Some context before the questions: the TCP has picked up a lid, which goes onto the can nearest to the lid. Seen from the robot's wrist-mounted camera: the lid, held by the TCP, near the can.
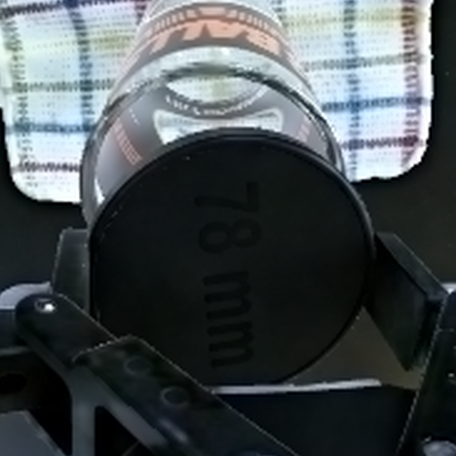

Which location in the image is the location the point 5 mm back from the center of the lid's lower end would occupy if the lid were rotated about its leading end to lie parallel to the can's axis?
(229, 278)
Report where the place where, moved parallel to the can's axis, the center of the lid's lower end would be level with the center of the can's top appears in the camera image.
(228, 244)
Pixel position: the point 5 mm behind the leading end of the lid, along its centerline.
(232, 275)
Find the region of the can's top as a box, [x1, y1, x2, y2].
[77, 63, 347, 301]
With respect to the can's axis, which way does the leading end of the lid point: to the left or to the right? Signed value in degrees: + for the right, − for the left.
-9
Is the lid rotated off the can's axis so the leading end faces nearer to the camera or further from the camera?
Further
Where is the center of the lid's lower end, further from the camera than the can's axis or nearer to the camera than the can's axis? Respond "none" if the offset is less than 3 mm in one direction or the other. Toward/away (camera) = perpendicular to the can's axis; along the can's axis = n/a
Further
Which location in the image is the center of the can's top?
(212, 195)
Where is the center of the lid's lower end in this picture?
(229, 267)
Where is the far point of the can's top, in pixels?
(215, 301)
